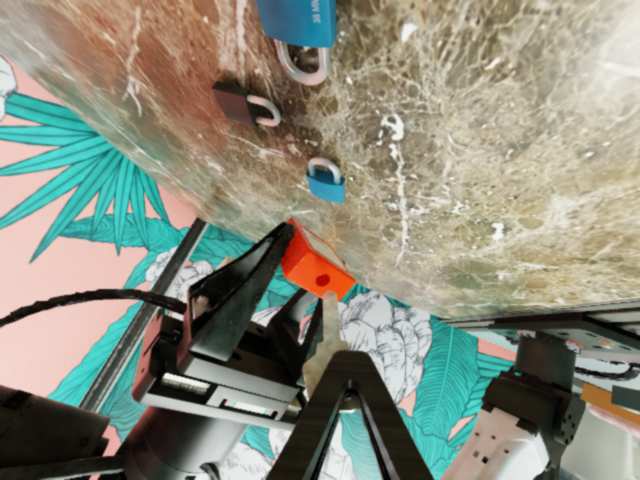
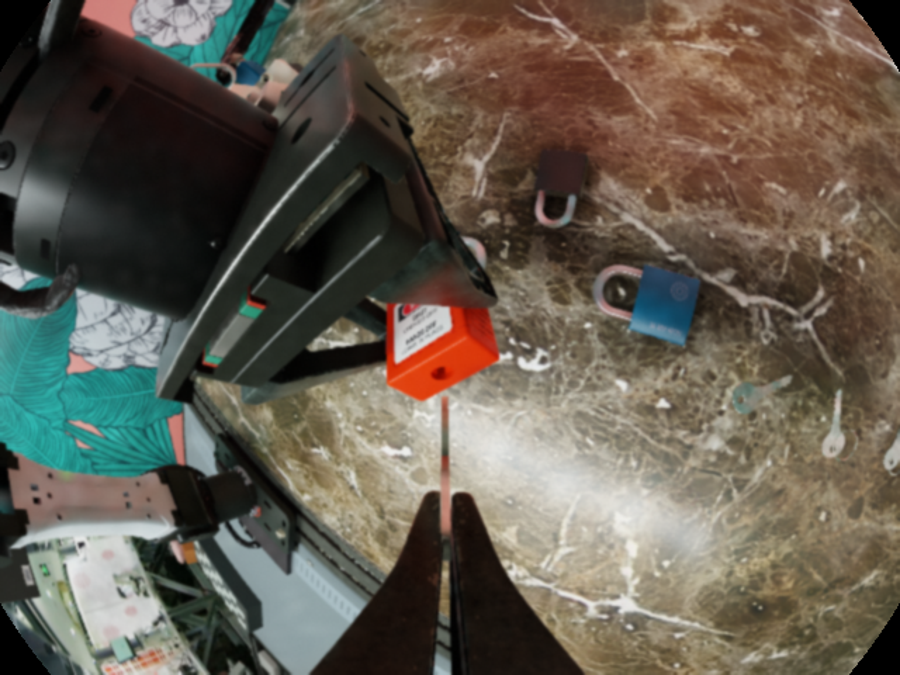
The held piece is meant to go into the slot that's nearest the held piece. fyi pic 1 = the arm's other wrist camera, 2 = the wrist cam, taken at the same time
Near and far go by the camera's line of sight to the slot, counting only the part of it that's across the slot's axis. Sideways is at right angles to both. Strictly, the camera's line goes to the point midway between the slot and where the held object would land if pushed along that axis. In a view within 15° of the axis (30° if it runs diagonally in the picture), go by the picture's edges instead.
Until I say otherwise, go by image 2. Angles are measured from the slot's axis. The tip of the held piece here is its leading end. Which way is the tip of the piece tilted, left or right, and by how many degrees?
Right, 4 degrees

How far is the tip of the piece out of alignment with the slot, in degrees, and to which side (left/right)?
4 degrees, right

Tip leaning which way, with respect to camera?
Away from the camera.

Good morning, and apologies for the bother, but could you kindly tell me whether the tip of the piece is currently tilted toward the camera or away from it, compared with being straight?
Away
